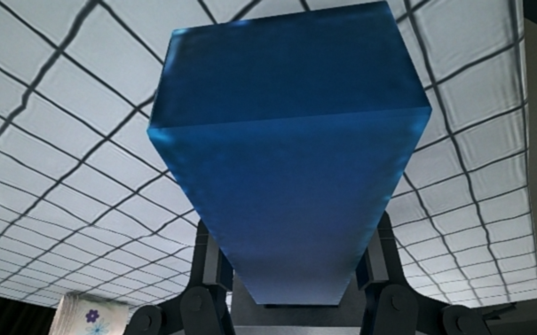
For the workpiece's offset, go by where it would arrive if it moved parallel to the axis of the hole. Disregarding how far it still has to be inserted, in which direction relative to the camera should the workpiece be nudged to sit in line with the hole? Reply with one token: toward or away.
away
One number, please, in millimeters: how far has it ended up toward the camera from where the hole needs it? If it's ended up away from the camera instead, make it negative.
+3 mm
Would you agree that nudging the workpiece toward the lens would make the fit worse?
Yes
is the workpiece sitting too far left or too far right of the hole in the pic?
too far left
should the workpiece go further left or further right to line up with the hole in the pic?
further right
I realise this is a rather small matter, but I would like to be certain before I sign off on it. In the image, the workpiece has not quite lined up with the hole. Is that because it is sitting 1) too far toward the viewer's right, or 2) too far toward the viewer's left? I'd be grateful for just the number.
2
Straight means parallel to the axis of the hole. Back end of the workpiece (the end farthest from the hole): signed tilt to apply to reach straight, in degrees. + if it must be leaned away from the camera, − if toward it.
6°
